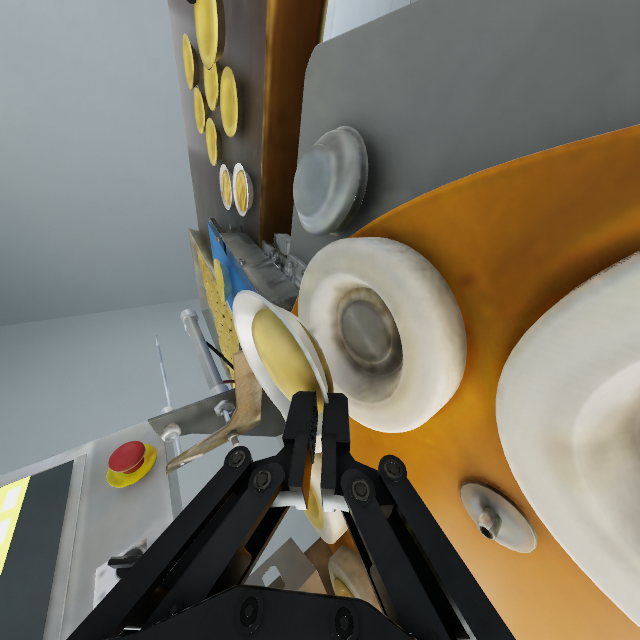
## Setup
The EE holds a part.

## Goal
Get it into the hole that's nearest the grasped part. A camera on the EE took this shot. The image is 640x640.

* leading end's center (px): (296, 351)
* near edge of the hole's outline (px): (396, 323)
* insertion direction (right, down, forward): [0.81, -0.21, 0.54]
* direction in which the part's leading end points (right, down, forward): [0.72, -0.40, 0.57]
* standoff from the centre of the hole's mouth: 26.5 mm
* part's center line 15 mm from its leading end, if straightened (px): (269, 360)
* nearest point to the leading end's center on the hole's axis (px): (305, 354)
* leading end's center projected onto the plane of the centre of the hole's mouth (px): (336, 338)

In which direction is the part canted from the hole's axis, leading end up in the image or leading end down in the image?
up

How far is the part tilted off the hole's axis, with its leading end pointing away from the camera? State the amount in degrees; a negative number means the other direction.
1.1

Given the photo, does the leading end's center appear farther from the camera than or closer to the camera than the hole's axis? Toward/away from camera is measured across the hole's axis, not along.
farther

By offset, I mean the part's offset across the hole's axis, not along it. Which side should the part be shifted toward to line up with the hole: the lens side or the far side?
the lens side
